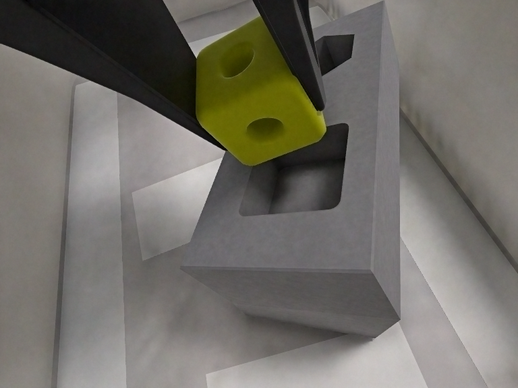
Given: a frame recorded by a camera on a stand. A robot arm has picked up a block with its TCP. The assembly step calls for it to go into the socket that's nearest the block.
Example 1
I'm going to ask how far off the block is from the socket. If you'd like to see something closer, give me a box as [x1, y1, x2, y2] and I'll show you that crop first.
[190, 0, 470, 280]
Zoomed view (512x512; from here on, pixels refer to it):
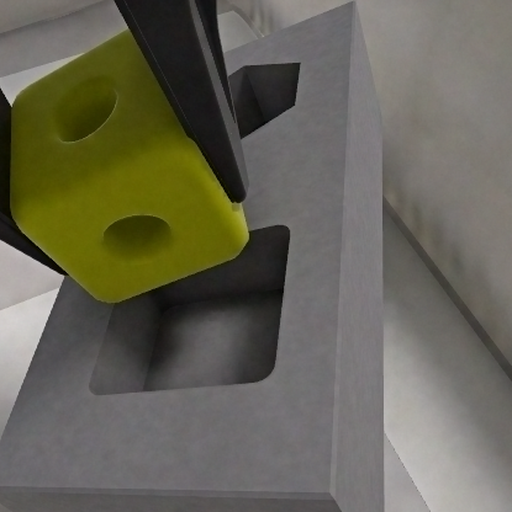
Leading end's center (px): (166, 223)
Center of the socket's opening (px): (188, 308)
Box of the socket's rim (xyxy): [84, 221, 291, 396]
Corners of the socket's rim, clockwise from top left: (129, 258), (291, 221), (273, 381), (84, 396)
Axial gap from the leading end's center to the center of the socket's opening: 5 mm
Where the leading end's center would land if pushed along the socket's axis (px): (176, 240)
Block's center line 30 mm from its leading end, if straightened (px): (92, 99)

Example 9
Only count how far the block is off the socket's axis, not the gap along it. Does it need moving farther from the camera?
No.

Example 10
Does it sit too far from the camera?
Yes.

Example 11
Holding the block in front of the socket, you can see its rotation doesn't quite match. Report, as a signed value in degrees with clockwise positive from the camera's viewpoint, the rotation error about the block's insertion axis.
-14 degrees

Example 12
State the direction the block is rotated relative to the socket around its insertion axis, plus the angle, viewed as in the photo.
counterclockwise, 14°

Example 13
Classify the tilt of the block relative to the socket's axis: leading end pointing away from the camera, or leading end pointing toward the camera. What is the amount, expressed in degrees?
Away, 12°

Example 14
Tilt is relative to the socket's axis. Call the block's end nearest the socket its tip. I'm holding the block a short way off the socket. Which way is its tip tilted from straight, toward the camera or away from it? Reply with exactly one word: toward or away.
away

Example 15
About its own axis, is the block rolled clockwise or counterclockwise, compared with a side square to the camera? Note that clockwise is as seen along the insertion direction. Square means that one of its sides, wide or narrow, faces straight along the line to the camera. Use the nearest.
Clockwise
